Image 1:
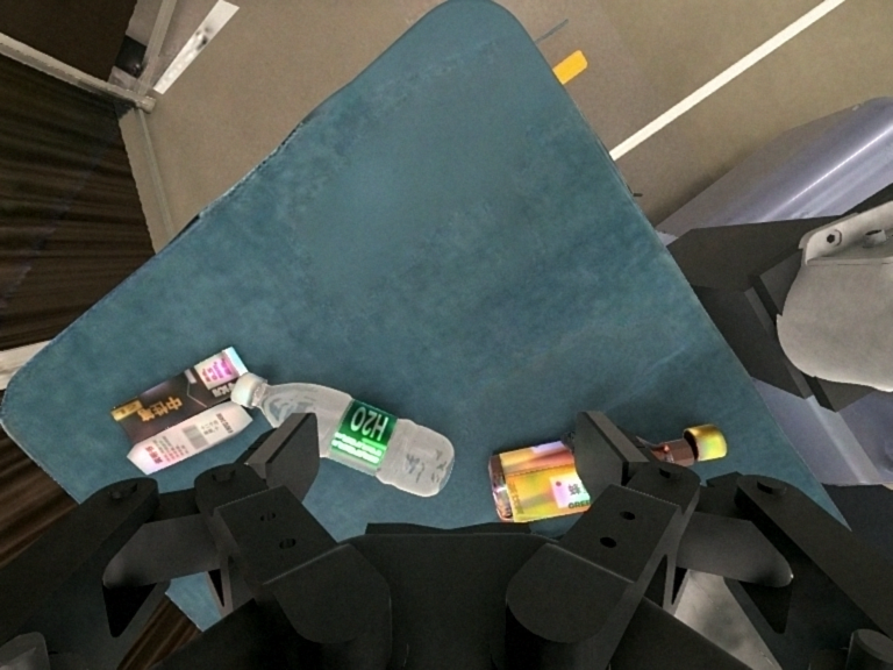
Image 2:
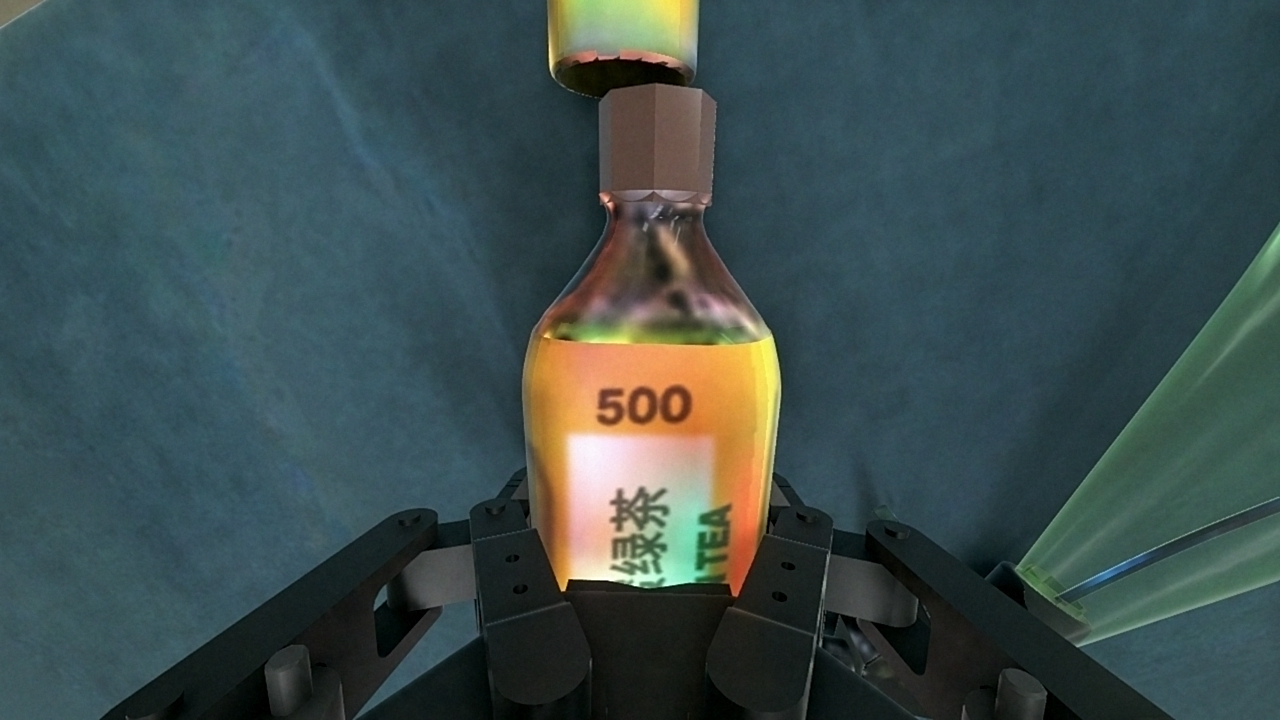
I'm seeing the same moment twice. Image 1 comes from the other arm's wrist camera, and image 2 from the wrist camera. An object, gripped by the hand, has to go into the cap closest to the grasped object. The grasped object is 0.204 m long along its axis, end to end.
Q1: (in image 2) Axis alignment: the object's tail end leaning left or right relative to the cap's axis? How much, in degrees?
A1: right, 0.3 degrees
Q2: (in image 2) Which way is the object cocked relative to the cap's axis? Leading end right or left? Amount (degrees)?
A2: left, 0.3 degrees
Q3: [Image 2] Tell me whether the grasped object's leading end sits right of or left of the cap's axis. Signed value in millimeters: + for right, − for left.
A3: +7.9
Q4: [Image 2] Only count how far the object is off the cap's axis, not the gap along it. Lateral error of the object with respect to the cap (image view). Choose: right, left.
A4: Right
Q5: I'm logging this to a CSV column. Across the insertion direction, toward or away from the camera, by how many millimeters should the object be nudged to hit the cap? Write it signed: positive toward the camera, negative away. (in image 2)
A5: 2.1
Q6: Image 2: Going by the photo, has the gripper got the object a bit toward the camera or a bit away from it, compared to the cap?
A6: A bit away from the camera, 2.1 mm.
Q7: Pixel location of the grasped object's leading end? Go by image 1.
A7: [686, 451]
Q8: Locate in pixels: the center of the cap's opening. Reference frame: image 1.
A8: [690, 445]
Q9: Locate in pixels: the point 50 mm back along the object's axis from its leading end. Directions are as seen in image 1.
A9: [638, 461]
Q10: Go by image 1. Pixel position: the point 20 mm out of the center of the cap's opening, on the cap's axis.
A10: [671, 448]
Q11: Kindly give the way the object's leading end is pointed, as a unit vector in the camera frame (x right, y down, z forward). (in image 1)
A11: [0.97, -0.22, -0.06]
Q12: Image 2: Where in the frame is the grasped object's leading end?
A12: [657, 102]
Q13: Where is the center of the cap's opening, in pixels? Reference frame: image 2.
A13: [623, 82]
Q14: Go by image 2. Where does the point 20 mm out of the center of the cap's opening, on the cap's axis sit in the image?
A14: [622, 175]
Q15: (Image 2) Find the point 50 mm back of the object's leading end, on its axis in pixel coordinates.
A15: [652, 312]
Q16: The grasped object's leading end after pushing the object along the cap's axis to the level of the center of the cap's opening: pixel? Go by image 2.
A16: [657, 85]
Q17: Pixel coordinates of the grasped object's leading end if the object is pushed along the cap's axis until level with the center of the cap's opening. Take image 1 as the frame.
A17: [690, 451]
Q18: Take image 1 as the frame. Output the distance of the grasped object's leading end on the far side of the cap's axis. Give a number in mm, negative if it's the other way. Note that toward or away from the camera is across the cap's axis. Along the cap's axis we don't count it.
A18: +6.0
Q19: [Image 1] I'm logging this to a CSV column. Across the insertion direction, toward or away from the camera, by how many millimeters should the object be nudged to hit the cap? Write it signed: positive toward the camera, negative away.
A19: 6.0
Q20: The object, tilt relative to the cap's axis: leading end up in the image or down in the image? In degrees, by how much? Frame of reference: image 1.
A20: up, 0.5 degrees
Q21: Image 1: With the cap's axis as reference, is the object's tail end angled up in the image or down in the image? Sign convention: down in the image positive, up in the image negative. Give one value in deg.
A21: +0.5
